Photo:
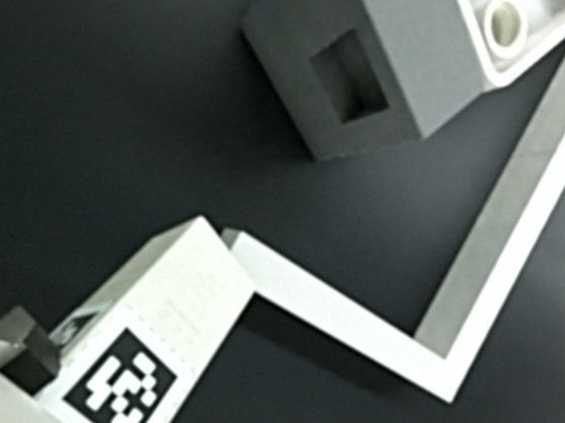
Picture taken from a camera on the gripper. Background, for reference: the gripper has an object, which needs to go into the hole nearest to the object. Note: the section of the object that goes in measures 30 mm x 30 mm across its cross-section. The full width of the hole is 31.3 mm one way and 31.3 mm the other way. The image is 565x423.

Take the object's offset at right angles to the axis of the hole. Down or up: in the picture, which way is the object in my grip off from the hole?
down

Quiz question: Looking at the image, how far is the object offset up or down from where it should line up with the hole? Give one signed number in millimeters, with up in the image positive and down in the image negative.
-21 mm

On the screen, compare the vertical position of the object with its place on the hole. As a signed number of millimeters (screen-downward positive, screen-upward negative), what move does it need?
-21 mm

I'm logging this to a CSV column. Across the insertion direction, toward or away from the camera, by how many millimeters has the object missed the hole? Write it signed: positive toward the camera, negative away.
3

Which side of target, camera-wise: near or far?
Near.

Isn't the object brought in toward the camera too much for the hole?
Yes

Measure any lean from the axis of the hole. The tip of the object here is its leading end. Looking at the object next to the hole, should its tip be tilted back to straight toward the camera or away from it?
Its tip should be tilted back toward the camera.

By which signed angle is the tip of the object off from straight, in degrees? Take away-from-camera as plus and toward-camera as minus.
+31°

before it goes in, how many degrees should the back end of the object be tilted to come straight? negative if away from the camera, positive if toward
-31°
